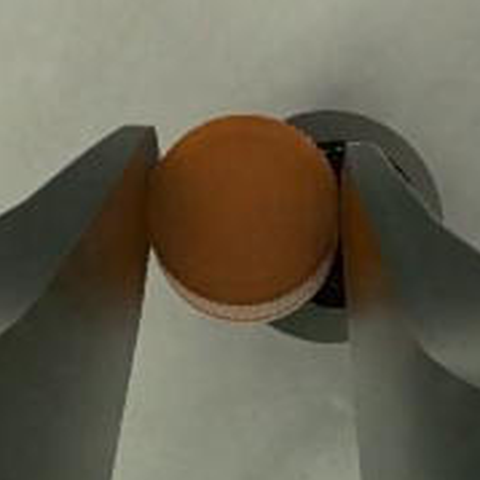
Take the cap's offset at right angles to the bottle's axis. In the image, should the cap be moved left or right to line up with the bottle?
Right

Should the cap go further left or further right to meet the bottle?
right

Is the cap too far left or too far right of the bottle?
left

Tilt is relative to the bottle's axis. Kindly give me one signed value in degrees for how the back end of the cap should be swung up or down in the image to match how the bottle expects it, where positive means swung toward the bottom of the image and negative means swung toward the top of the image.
+12°

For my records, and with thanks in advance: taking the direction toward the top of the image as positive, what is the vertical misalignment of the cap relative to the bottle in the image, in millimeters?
-1.2 mm

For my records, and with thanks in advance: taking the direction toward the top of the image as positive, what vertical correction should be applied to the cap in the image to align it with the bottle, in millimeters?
+1.2 mm

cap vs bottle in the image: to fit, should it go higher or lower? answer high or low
high
